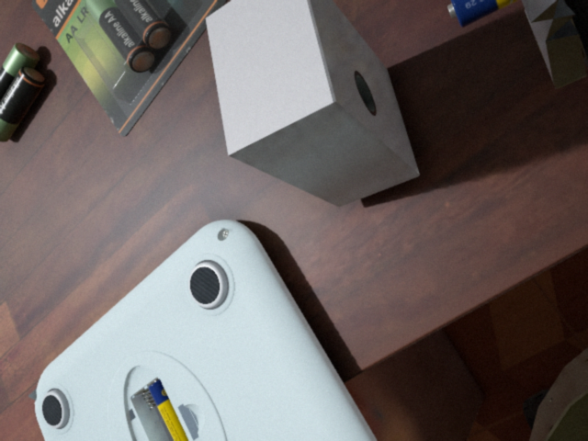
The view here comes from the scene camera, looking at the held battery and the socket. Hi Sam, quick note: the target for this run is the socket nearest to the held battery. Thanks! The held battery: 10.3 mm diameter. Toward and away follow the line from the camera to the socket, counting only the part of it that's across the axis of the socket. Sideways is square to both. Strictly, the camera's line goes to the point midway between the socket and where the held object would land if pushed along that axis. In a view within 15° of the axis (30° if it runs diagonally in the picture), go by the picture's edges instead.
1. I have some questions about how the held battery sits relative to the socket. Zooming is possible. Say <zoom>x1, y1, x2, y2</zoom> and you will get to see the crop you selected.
<zoom>280, 0, 480, 200</zoom>
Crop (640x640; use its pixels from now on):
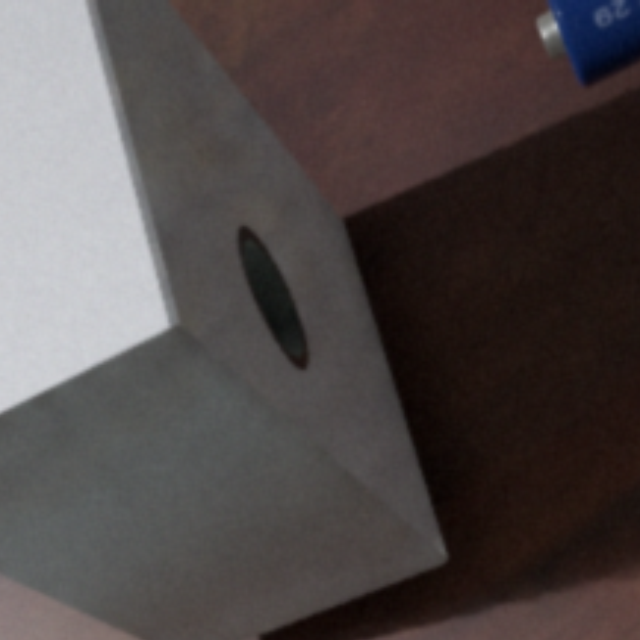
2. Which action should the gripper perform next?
Shift the held battery 9 mm down in the image and 5 mm closer to the camera. Then push it straight in.
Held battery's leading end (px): [543, 40]
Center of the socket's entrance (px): [274, 298]
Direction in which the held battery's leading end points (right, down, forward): [-0.84, 0.32, 0.43]
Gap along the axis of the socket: 28 mm
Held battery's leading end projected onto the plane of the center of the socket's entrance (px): [243, 200]
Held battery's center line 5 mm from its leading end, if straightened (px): [602, 9]
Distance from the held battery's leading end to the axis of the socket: 11 mm
